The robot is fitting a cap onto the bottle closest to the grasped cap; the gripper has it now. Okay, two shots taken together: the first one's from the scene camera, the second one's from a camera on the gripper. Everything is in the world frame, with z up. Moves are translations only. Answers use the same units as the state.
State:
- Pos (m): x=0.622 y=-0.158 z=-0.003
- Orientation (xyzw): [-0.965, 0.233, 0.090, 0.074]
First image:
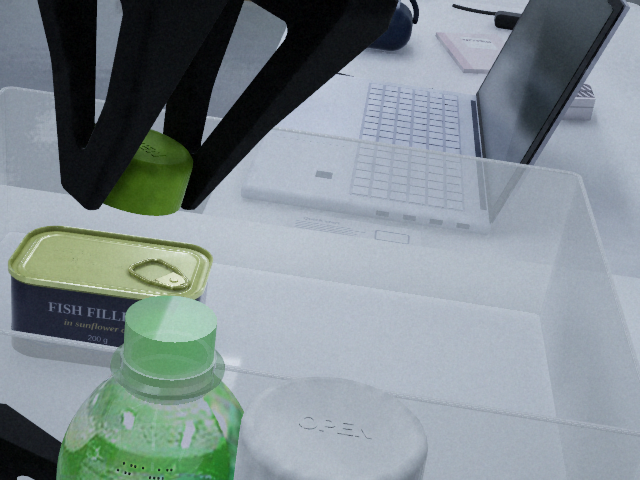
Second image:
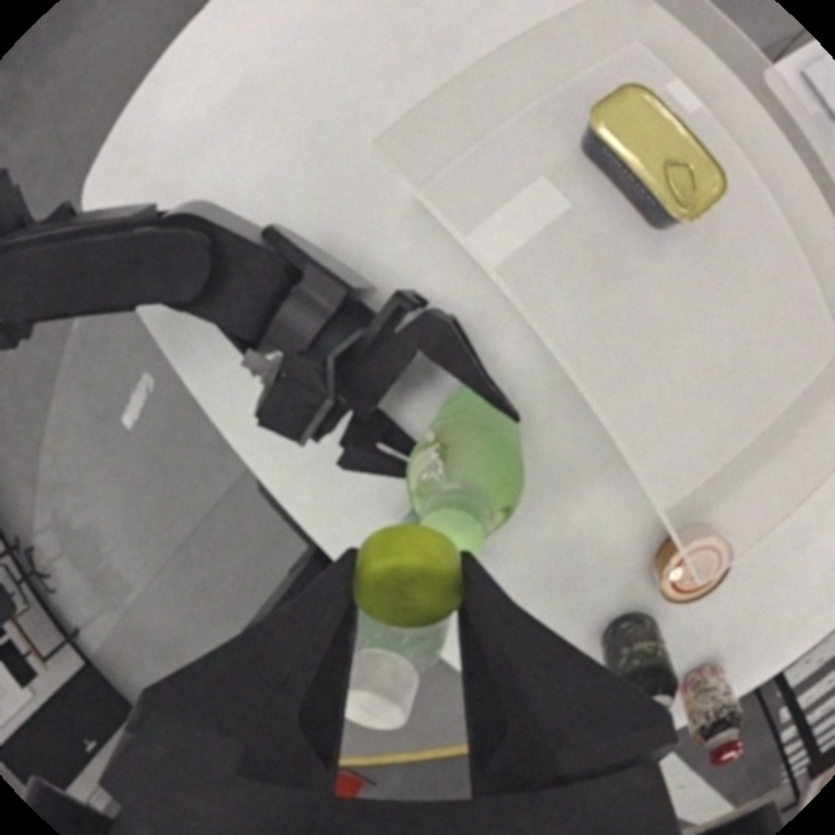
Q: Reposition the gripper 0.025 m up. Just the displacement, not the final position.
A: x=0.000 y=0.000 z=0.025

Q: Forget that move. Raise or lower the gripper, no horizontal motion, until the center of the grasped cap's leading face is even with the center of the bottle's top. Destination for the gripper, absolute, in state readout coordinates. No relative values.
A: x=0.622 y=-0.158 z=-0.039
